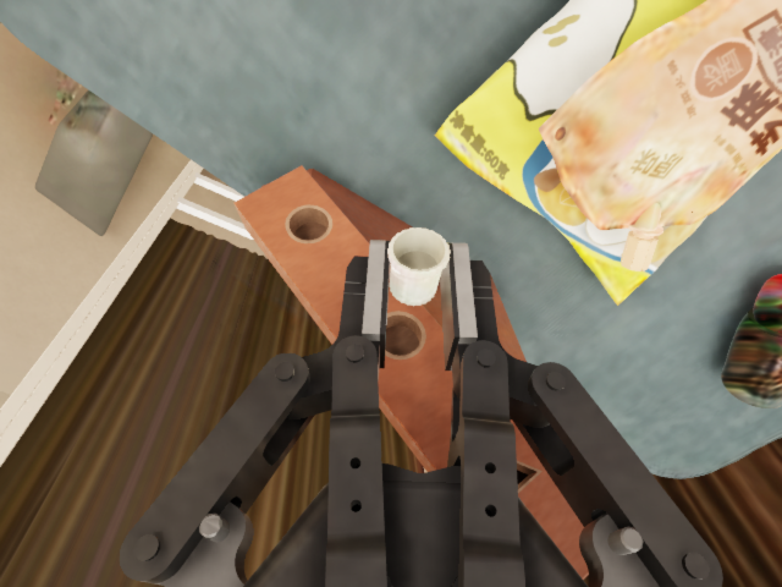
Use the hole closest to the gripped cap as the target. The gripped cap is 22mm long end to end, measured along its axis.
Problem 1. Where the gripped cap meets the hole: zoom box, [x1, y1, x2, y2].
[320, 220, 510, 410]
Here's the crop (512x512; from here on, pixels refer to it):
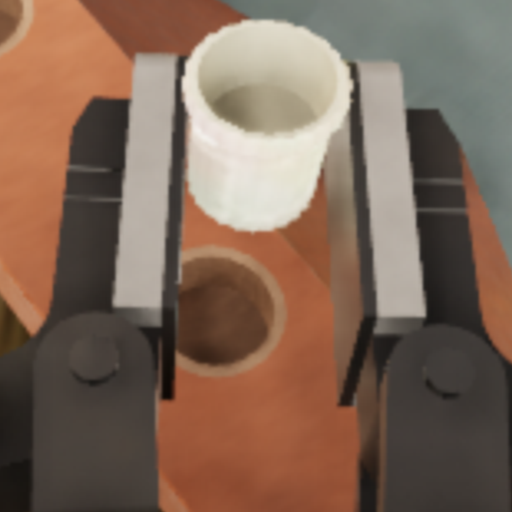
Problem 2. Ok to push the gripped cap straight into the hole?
Not yet. Tilt the gripped cap's back end 9 degrees nearer to the camera, pivoting on its leading end. Move the gripped cap 3 mm to the left and 4 mm nearer to the camera. Then guide it straight in.
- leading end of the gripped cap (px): (250, 186)
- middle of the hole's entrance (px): (214, 309)
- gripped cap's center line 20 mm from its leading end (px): (260, 87)
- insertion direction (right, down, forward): [-0.02, 0.44, 0.90]
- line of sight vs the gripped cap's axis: 36 degrees
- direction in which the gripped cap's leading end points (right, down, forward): [-0.03, 0.58, 0.82]
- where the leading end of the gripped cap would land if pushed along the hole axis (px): (236, 286)
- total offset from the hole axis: 5 mm
